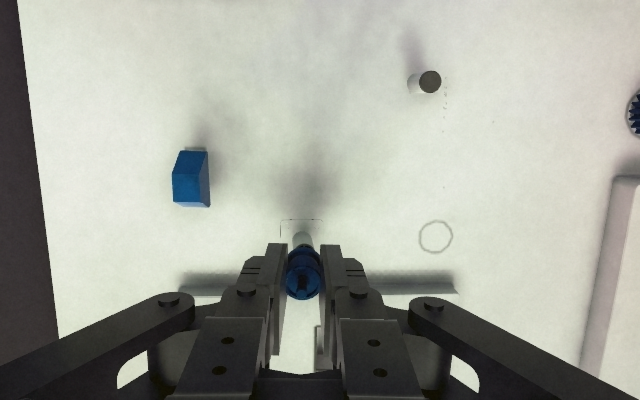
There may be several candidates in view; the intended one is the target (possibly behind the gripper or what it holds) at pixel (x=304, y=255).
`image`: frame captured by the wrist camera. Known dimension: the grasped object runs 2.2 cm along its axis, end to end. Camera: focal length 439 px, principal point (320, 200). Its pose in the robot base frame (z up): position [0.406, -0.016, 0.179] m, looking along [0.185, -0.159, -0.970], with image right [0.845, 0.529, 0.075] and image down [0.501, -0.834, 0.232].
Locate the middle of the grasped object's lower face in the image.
(303, 263)
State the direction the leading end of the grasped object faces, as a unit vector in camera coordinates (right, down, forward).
[-0.02, -0.30, 0.95]
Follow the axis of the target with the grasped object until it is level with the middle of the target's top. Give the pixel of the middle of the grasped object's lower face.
(303, 262)
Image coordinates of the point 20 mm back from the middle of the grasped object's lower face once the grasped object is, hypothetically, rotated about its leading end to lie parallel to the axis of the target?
(306, 286)
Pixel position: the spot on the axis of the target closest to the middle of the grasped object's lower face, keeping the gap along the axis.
(304, 256)
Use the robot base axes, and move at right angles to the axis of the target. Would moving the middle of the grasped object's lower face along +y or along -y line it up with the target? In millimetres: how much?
+y, 2.4 mm
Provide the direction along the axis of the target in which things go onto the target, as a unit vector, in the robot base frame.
[0.00, 0.00, -1.00]
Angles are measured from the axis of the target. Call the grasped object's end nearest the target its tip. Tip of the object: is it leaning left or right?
Right.
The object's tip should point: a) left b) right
a
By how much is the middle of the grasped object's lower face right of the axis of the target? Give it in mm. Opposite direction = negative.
-0.6
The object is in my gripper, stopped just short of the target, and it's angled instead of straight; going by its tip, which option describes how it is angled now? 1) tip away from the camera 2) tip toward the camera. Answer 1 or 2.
2
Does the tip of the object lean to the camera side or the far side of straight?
It leans to the camera side, by 4°.
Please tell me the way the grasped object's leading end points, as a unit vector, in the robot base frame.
[0.01, 0.09, -1.00]
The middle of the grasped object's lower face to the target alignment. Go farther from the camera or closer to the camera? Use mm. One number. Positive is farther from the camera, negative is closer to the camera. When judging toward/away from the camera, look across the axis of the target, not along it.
-2.6
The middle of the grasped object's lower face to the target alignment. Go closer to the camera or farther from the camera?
closer
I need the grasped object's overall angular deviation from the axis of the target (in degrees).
5°
